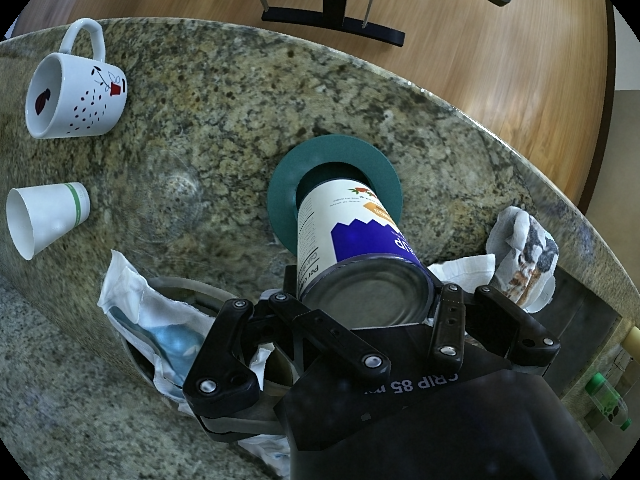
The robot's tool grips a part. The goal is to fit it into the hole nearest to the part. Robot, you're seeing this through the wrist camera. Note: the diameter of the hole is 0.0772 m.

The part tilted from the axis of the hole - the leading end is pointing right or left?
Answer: Left
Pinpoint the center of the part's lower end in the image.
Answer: [340, 218]
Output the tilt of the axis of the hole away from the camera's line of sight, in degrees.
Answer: 12
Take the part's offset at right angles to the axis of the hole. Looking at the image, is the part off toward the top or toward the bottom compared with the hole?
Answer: It's off toward the bottom of the image.
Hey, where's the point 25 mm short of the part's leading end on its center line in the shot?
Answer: [344, 232]
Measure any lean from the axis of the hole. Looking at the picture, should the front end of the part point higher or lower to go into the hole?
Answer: lower
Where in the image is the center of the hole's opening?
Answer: [335, 204]
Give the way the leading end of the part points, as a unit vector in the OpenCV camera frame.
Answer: [-0.07, -0.52, 0.85]
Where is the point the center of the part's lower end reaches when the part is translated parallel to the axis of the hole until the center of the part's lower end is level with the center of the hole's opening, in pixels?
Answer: [339, 215]
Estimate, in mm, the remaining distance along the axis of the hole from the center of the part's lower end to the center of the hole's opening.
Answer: Hard to tell from nearly end-on: probably 0 to 17 mm. A look from the side would help.
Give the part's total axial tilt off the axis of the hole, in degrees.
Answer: 13
